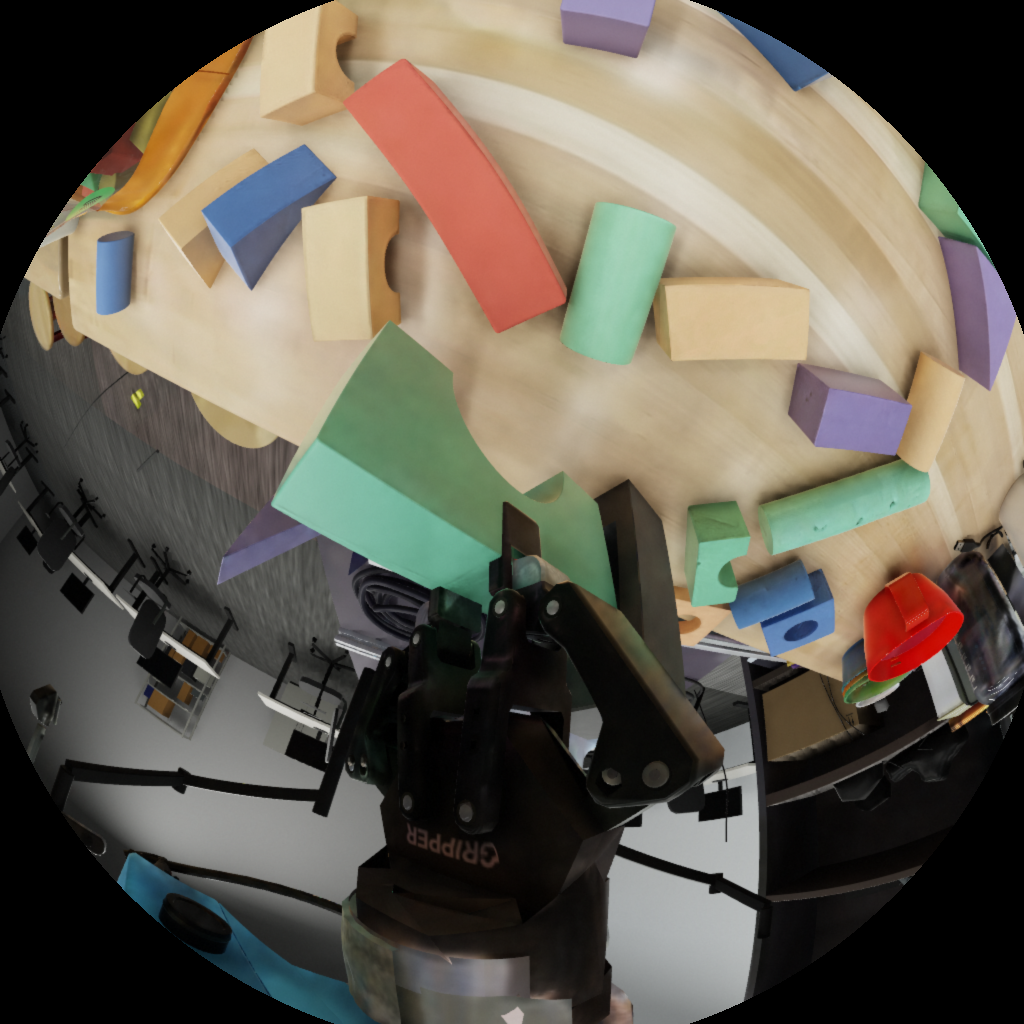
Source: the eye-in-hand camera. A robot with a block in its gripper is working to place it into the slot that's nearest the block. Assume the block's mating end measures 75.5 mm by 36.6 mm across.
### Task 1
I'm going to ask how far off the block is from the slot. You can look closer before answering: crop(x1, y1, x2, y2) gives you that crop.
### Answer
crop(210, 310, 700, 800)
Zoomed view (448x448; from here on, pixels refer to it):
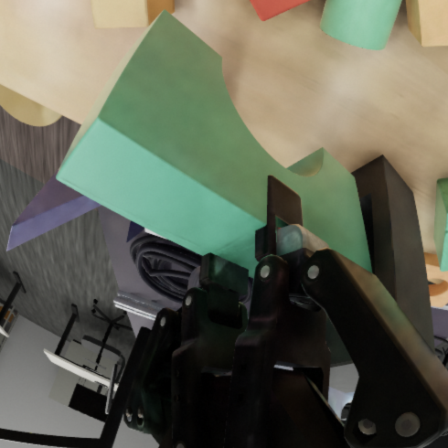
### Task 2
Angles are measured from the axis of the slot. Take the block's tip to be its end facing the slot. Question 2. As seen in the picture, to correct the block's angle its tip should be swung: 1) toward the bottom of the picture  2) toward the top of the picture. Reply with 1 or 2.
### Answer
1
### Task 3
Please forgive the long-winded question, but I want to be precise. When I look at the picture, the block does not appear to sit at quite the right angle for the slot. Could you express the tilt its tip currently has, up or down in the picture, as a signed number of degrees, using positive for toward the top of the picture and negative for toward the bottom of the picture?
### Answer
+5°
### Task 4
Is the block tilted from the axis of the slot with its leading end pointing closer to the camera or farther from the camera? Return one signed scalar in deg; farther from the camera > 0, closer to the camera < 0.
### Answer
14
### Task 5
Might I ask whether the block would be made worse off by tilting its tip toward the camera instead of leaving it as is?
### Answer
No
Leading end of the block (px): (338, 238)
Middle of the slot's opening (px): (348, 247)
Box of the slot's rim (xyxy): [319, 192, 375, 308]
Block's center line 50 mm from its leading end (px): (286, 202)
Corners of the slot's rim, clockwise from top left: (327, 215), (371, 192), (375, 290), (319, 308)
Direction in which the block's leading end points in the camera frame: [0.66, 0.47, 0.59]
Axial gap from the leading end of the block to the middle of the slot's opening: 1.00 cm
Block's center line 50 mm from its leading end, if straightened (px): (282, 187)
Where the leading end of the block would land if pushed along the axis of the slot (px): (348, 246)
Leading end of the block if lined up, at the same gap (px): (338, 238)
